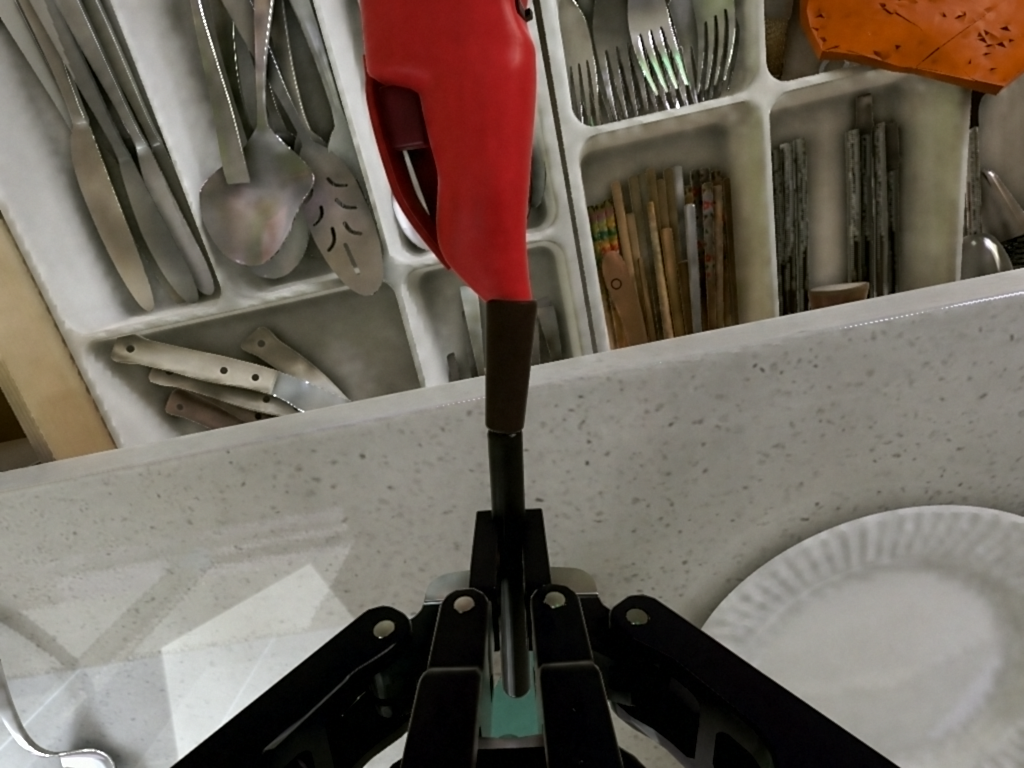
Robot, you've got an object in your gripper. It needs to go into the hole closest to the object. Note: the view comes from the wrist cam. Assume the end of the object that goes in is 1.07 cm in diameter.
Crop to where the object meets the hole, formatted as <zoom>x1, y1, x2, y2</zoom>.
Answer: <zoom>410, 538, 640, 768</zoom>
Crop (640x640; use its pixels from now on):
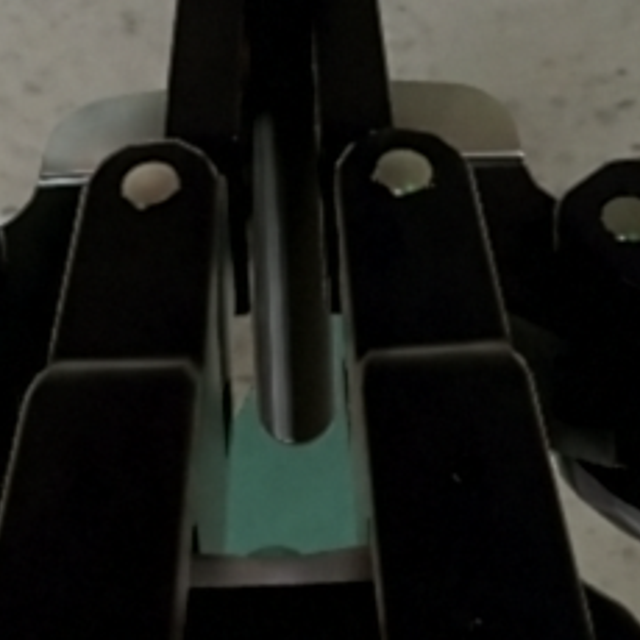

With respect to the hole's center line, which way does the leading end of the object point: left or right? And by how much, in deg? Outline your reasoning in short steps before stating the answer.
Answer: Leading end at [297, 416]
50 mm back along its center line: [280, 97]
If it were straight, that would be at [284, 96]
The difference has a component of 3.3 px left
At about 8.43 px/mm, that's 3.3 / 8.43 = 0.4 mm
Its back end leans asin(0.4 / 50) = 0° that way
So: 0°

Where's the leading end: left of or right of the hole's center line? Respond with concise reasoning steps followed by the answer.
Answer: Leading end at [297, 416], hole at [274, 594]
Gap along the axis ≈ 31.6 mm
Pushed straight in, it lands at [304, 591]
Its miss has a component of 30.3 px right
Scale that way ≈ 7.3 px/mm
Offset = 30.3 / 7.3 = 4.2 mm
So: right

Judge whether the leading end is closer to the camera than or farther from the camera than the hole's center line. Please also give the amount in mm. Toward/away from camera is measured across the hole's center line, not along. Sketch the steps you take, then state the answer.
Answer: Leading end at [297, 416], hole at [274, 594]
Gap along the axis ≈ 31.6 mm
Pushed straight in, it lands at [304, 591]
Its miss has a component of 0.9 px farther from the camera
Scale that way ≈ 7.5 px/mm
Offset = 0.9 / 7.5 = 0.1 mm
So: farther, 0.1 mm

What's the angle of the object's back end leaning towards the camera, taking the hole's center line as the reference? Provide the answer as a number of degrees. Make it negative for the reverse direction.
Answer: 0
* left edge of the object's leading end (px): [257, 419]
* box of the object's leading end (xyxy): [257, 381, 336, 453]
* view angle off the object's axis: 40°
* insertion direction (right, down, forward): [0.03, 0.95, 0.30]
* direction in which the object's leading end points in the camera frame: [0.04, 0.95, 0.31]
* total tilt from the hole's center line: 1°
